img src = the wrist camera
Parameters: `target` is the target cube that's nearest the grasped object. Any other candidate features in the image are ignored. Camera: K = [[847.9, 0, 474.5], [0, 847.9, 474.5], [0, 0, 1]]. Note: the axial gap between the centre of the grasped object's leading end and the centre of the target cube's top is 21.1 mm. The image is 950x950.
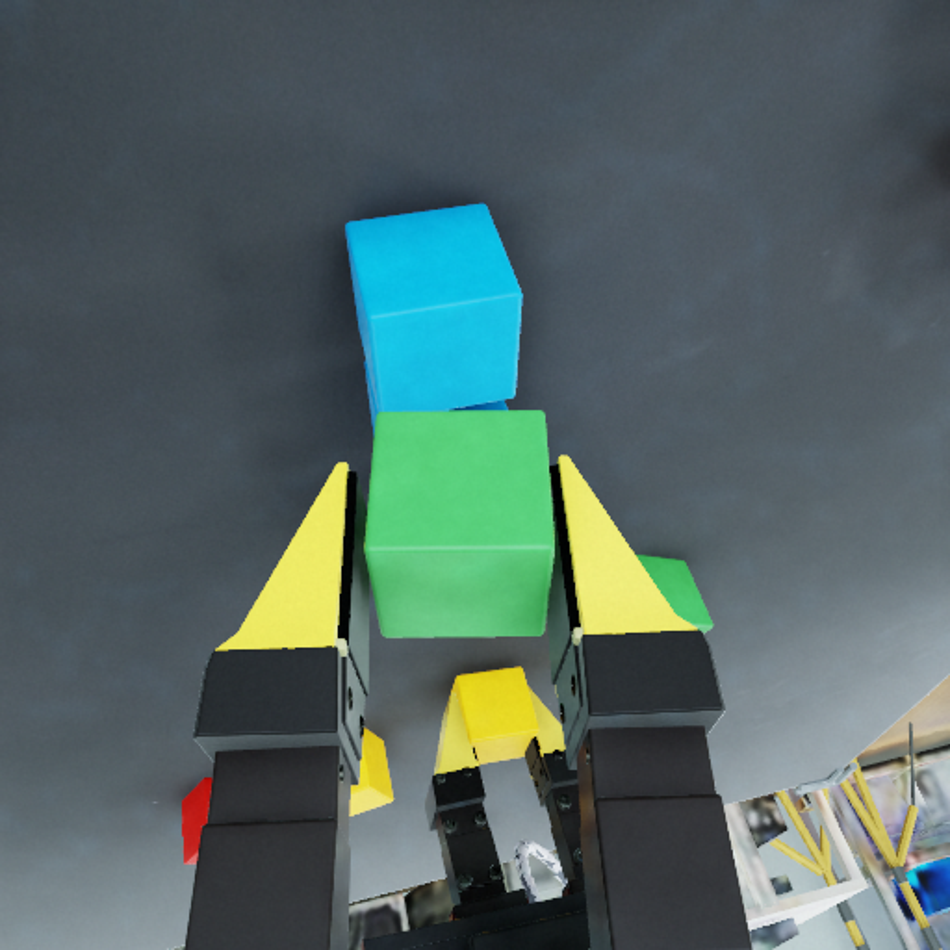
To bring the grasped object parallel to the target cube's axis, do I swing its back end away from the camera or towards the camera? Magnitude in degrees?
Away, 3.6°
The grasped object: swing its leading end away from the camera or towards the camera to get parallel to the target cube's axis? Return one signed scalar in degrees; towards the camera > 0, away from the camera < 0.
3.6
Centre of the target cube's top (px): (448, 362)
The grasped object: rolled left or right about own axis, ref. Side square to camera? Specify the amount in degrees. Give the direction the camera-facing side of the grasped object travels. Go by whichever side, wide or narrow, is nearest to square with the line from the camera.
Left, 1.3°
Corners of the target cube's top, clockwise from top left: (366, 318), (524, 293), (517, 400), (379, 424)
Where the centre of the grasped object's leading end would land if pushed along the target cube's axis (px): (438, 381)
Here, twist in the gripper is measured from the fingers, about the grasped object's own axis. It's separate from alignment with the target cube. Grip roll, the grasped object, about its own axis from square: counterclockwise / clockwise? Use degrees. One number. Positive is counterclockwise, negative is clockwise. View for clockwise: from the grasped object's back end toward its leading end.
0.3
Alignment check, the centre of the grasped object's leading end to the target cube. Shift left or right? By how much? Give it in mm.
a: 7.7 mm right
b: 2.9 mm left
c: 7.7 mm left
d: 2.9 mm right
d
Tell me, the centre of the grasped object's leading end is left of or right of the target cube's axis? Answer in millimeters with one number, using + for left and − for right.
2.9
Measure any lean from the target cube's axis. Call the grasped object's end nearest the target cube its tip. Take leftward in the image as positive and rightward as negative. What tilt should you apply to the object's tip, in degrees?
12.8°
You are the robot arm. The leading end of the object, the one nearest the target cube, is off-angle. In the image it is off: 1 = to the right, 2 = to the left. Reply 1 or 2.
1
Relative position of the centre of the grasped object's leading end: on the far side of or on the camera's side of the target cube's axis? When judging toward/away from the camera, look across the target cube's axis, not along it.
Far side
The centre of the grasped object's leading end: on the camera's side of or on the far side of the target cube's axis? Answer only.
Far side
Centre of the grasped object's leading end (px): (462, 461)
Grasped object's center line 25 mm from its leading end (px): (461, 573)
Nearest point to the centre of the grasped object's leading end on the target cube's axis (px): (472, 442)
